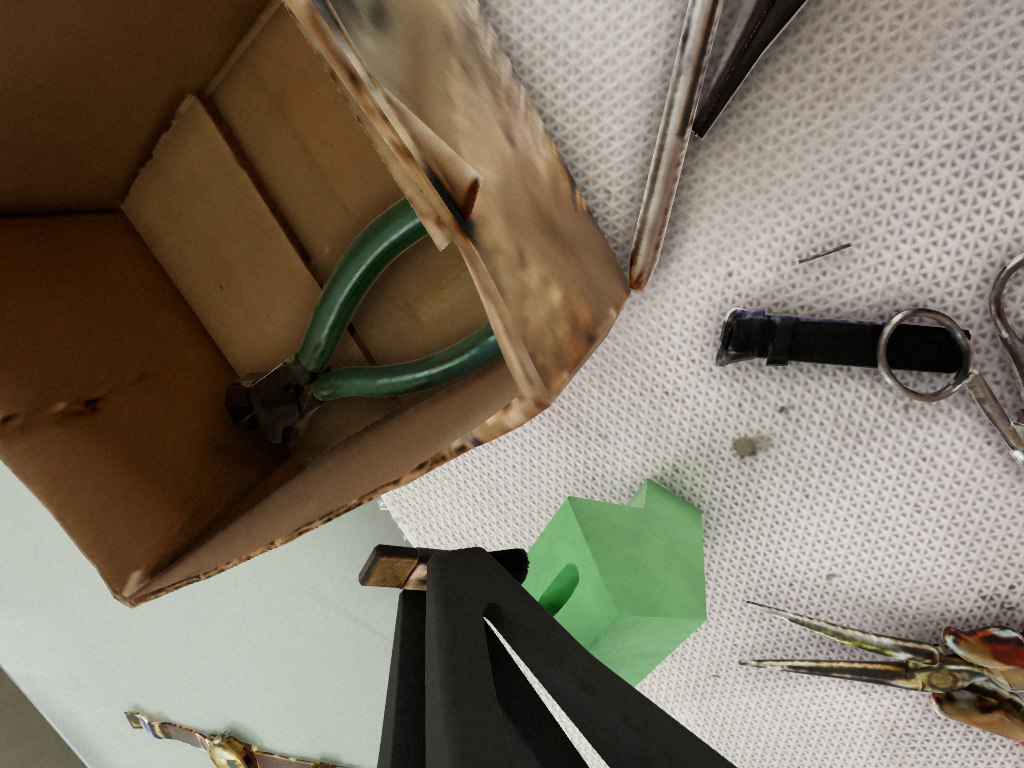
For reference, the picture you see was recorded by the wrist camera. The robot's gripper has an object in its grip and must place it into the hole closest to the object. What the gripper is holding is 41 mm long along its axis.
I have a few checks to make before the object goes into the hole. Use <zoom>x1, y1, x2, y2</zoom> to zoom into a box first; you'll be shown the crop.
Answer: <zoom>310, 400, 670, 760</zoom>
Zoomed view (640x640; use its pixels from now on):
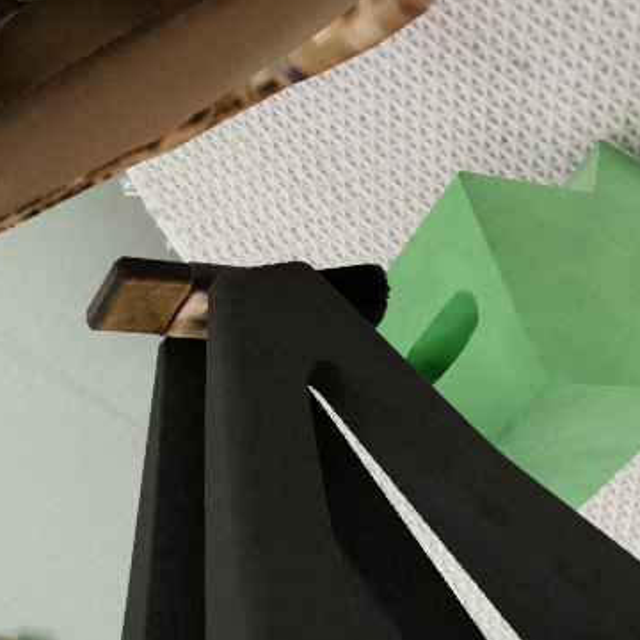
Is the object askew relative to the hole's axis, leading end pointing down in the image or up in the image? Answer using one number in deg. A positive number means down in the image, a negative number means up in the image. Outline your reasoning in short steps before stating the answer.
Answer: Leading end at (375, 315)
30 mm back along its center line: (183, 300)
If it were straight, that would be at (178, 299)
The difference has a component of 1.0 px down in the image
At about 8.24 px/mm, that's 1.0 / 8.24 = 0.1 mm
Its tail end leans asin(0.1 / 30) = 0° that way
Final answer: 0
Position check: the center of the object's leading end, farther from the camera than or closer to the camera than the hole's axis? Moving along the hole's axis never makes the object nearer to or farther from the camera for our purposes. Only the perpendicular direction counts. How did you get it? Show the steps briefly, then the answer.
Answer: Leading end at (375, 315), hole at (439, 344)
Gap along the axis ≈ 16.3 mm
Pushed straight in, it lands at (466, 323)
Its miss has a component of 26.0 px closer to the camera
Scale that way ≈ 3.72 px/mm
Offset = 26.0 / 3.72 = 7.0 mm
Final answer: closer
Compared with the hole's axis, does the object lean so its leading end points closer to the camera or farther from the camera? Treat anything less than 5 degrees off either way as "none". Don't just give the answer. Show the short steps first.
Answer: Leading end at (375, 315)
30 mm back along its center line: (183, 300)
If it were straight, that would be at (178, 299)
The difference has a component of 4.5 px closer to the camera
At about 2.54 px/mm, that's 4.5 / 2.54 = 1.8 mm
Its tail end leans asin(1.8 / 30) = 3° that way, so its leading end points farther from the camera
Final answer: none
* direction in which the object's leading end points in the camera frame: [0.84, 0.25, 0.49]
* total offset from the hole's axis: 7.8 mm
